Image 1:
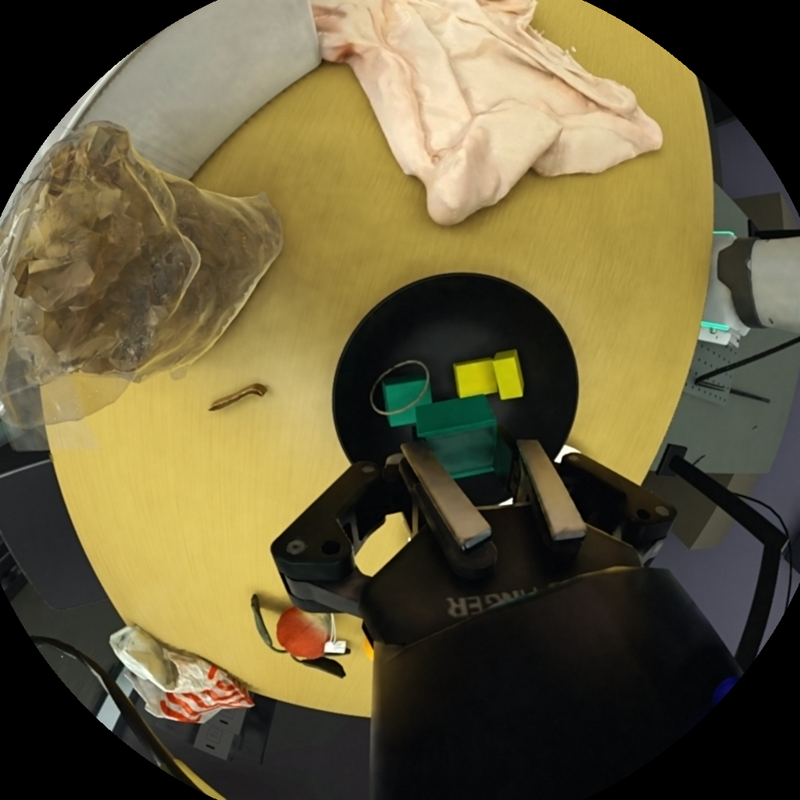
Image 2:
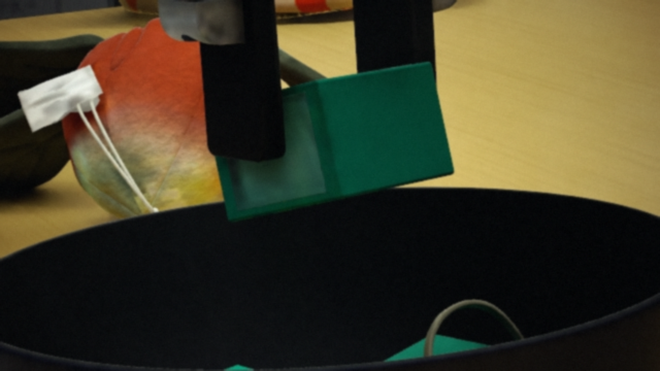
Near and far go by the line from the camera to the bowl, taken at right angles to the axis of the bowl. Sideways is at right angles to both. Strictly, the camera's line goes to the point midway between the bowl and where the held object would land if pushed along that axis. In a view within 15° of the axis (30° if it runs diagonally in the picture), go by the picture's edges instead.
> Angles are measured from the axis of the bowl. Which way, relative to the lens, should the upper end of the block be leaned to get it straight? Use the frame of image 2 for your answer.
Toward the lens
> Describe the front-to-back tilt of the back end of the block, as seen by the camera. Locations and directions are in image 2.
Leaning away from the camera
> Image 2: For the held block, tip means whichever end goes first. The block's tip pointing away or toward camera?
toward
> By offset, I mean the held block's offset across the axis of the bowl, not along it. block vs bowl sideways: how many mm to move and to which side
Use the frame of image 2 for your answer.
5 mm, left
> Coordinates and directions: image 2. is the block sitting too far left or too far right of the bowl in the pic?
too far right
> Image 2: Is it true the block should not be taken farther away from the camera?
Yes
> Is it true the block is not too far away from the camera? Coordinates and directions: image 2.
No
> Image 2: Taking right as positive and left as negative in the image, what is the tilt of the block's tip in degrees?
8.1°
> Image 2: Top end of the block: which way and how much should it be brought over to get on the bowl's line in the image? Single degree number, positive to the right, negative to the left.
8.1°
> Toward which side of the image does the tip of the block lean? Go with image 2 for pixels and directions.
Right
